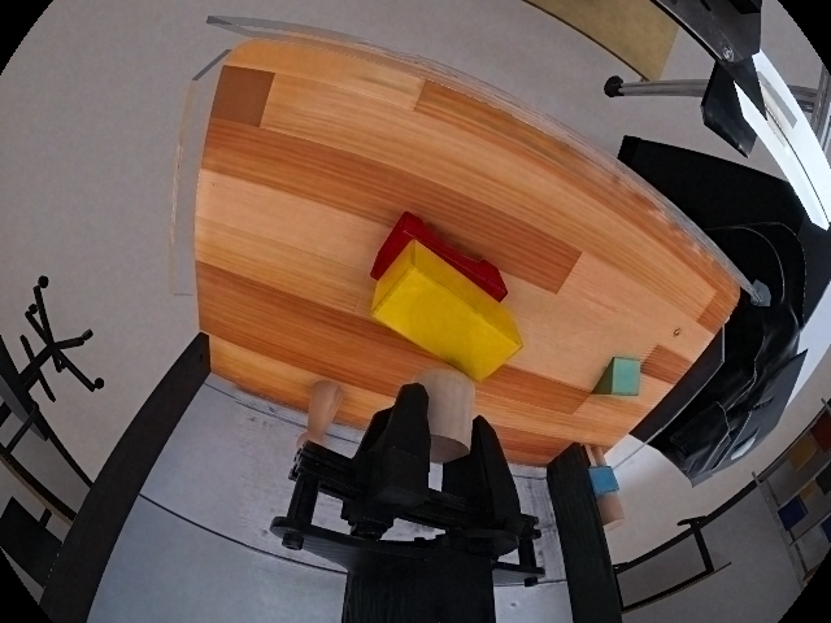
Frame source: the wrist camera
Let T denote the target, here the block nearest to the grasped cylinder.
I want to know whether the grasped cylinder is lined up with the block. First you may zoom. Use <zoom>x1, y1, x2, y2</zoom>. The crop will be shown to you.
<zoom>300, 160, 660, 520</zoom>
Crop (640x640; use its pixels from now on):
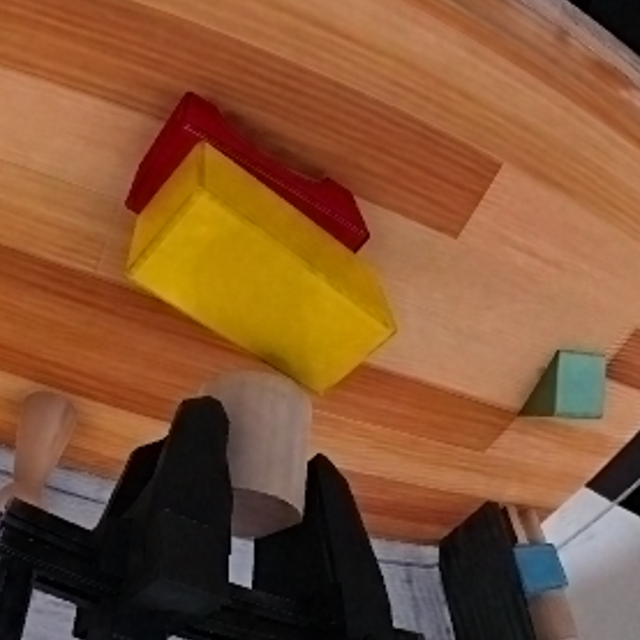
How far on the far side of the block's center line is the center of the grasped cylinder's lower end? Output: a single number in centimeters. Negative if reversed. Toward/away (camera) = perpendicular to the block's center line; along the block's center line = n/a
+2.7
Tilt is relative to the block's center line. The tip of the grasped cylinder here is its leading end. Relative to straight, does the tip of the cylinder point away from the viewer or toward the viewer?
toward
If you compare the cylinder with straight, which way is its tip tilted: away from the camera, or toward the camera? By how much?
Toward the camera, 10 degrees
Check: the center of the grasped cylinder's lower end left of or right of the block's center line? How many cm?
left, 0.5 cm
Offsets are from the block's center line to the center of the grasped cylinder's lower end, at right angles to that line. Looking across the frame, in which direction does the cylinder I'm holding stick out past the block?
To the left.
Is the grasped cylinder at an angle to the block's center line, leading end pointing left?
no
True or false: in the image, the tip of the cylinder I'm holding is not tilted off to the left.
True
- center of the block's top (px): (268, 307)
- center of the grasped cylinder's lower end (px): (254, 405)
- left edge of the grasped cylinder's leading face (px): (197, 401)
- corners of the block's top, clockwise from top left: (199, 185), (400, 332), (319, 400), (122, 277)
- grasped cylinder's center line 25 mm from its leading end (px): (240, 495)
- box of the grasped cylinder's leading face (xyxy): [197, 370, 311, 434]
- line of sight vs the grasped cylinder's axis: 56°
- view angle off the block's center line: 36°
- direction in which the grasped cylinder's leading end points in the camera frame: [0.17, -0.68, 0.72]
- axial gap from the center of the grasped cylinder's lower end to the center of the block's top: 0.4 cm
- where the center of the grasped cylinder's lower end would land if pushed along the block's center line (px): (253, 393)
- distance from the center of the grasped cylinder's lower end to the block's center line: 2.7 cm
